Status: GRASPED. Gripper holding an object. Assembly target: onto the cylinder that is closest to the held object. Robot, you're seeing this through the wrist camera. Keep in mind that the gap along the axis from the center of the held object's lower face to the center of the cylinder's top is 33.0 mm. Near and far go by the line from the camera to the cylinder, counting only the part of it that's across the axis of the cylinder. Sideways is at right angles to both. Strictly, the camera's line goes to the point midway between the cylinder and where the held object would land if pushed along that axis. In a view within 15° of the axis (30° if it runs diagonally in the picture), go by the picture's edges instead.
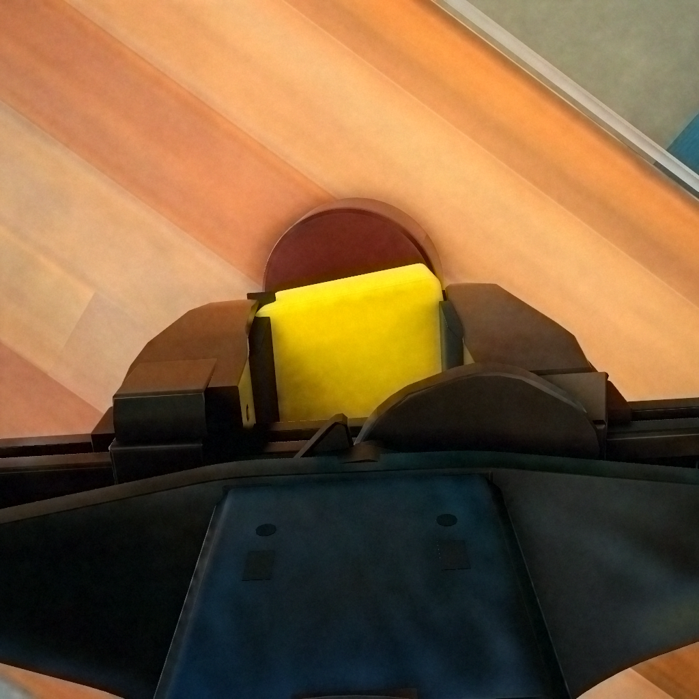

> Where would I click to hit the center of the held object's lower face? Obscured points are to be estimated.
(363, 350)

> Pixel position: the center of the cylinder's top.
(348, 299)

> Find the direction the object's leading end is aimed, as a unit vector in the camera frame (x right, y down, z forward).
[0.02, -0.18, 0.98]

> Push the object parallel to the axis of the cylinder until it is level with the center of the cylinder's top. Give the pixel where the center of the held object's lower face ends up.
(386, 301)

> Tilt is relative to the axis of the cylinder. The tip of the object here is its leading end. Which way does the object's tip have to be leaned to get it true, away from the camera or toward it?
Toward

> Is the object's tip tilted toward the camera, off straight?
No.

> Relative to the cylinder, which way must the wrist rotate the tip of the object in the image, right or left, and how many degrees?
Right, 3 degrees

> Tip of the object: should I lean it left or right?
Right.
